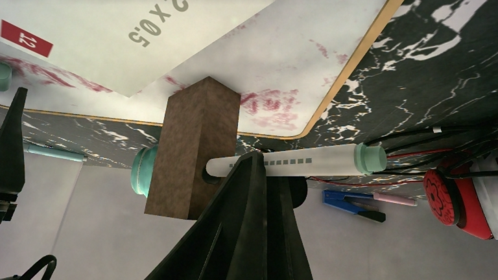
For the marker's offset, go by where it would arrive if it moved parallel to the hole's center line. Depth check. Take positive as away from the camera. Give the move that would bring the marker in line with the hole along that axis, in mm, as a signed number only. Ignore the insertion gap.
+2.5
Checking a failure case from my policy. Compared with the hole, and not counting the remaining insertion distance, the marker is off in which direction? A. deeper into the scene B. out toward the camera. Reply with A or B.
B
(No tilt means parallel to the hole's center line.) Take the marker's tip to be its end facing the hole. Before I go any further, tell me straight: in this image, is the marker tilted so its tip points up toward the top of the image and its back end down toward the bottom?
Yes
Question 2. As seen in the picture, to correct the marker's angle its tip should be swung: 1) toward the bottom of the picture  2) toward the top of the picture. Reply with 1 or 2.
1
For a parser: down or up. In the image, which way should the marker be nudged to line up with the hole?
down
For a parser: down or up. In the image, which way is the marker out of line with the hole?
up
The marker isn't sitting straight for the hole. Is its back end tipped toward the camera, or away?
Toward
